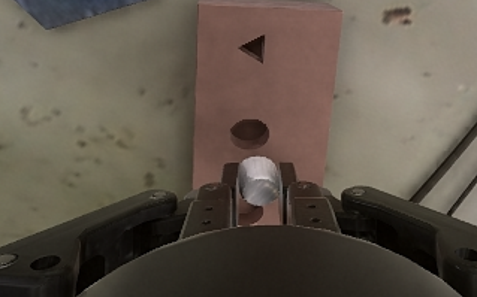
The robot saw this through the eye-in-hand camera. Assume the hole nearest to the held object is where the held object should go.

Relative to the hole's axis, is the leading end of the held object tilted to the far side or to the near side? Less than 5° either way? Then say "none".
none

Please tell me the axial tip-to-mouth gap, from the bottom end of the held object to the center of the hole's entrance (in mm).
18 mm

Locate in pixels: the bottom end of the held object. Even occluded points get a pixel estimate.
[256, 171]

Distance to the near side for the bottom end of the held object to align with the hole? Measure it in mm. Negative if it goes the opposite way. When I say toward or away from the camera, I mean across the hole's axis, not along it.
+10

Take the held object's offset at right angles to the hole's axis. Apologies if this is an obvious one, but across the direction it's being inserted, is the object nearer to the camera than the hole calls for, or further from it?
further

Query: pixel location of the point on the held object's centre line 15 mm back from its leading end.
[259, 190]

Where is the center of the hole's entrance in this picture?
[249, 134]
